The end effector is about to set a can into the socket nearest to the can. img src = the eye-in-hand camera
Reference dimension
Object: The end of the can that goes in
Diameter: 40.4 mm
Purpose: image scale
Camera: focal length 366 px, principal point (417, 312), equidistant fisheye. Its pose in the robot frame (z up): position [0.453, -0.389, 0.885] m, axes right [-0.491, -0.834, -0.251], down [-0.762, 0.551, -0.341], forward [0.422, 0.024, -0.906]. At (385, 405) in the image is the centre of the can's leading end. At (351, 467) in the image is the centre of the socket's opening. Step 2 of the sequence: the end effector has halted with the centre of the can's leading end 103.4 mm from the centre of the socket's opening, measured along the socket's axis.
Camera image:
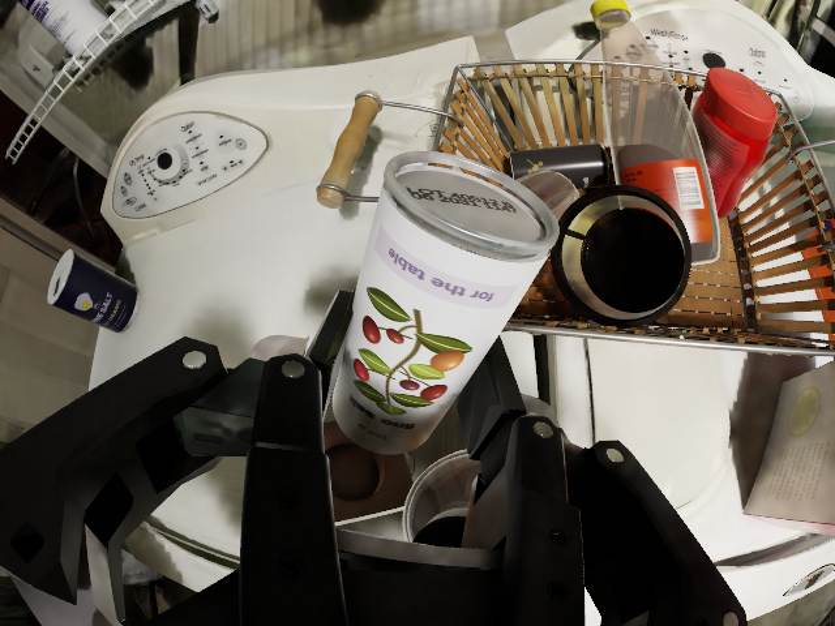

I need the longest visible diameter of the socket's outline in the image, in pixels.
69 px

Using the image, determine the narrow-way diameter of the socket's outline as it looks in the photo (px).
64 px

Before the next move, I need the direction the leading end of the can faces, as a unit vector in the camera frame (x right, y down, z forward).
[-0.28, 0.69, 0.66]

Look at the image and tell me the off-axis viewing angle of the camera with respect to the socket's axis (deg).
14.9 degrees

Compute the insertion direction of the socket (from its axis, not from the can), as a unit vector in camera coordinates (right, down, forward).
[-0.28, 0.60, 0.75]

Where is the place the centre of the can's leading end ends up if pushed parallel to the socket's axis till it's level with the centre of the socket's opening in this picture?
(351, 467)

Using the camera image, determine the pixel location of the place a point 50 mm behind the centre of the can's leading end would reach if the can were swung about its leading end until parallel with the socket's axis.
(424, 332)

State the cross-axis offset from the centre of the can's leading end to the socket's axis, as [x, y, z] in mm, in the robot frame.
[0.0, 0.5, 0.4]

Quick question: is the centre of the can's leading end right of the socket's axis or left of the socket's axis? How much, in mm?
right, 0.5 mm

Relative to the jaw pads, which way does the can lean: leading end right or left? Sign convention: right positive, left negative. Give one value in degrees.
-0.2

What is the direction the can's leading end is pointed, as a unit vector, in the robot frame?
[-0.11, 0.63, -0.77]

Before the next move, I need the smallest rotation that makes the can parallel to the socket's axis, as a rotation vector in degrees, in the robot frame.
[-4, -5, -4]

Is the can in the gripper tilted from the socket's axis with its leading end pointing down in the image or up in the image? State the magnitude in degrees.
down, 7.4 degrees

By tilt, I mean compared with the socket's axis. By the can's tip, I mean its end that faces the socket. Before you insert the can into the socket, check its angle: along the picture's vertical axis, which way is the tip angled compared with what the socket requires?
Down

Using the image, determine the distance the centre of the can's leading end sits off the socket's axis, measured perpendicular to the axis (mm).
0.6 mm
